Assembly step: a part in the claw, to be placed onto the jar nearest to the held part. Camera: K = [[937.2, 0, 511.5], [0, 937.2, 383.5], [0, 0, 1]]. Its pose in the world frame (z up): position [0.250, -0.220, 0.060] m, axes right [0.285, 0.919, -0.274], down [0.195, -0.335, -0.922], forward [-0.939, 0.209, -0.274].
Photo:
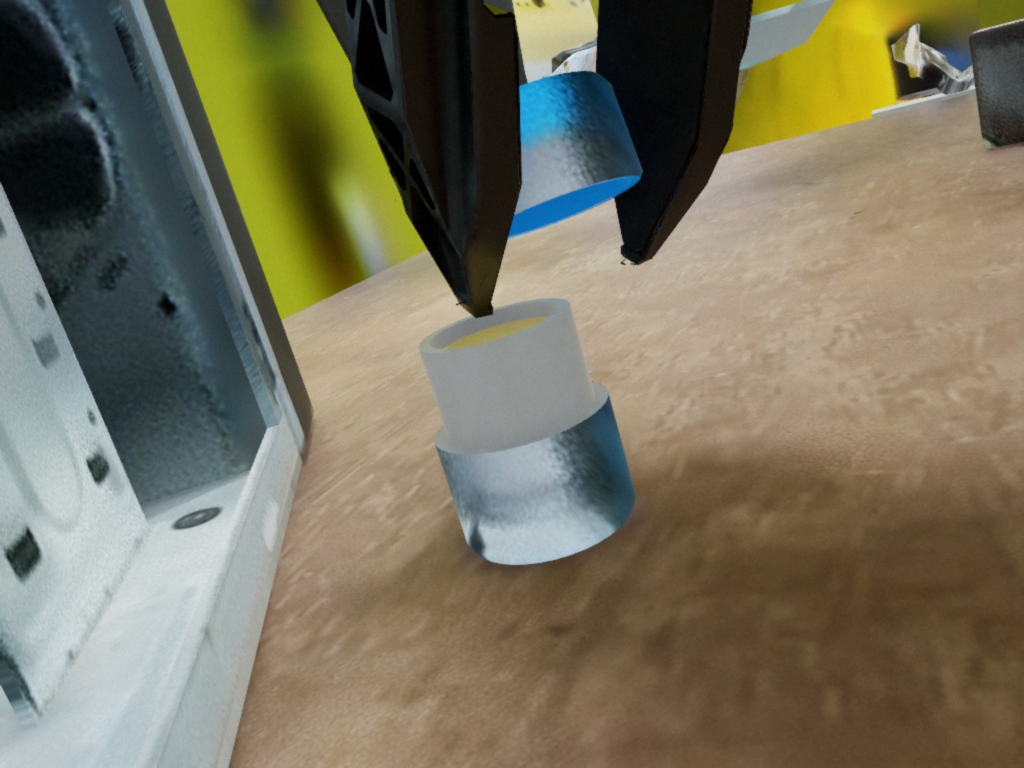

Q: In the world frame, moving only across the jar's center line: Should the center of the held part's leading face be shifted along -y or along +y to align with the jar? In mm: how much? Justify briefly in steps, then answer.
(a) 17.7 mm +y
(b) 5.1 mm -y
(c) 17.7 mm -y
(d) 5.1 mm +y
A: Move right ≈ -15.6 mm, along [0.27, 0.96, 0.00]
Move farther from the camera ≈ -10.2 mm, along [-0.96, 0.27, 0.00]
y: -15.6 × 0.96 + -10.2 × 0.27 = -17.7 mm
Answer: c
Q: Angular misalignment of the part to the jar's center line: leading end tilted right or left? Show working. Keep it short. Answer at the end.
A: Leading end at (555, 211)
10 mm back along its center line: (535, 158)
If it were straight, that would be at (540, 155)
The difference has a component of 4.4 px left
At about 5.73 px/mm, that's 4.4 / 5.73 = 0.8 mm
Its top leans asin(0.8 / 10) = 5° that way, so its leading end points right
Answer: right
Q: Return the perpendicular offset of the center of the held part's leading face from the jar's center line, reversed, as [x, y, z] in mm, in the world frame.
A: [5.7, -17.7, 0.0]
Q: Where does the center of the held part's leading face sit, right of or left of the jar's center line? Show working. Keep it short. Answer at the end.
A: Leading end at (555, 211), jar at (493, 324)
Gap along the axis ≈ 14.3 mm
Pushed straight on, it lands at (576, 288)
Its miss has a component of 88.7 px right
Scale that way ≈ 5.69 px/mm
Offset = 88.7 / 5.69 = 15.6 mm
Answer: right
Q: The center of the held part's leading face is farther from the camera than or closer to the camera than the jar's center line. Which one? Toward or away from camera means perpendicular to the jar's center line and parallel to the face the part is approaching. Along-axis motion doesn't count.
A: farther
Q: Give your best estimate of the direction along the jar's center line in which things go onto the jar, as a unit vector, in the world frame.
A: [0.00, 0.00, -1.00]
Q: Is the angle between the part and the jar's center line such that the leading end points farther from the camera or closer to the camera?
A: closer
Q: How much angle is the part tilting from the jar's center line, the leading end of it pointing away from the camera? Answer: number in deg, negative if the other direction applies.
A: -15
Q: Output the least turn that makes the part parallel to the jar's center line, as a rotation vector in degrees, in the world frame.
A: [0, 15, 0]
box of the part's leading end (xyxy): [467, 173, 644, 246]
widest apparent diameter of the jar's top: 157 px
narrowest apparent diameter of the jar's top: 33 px
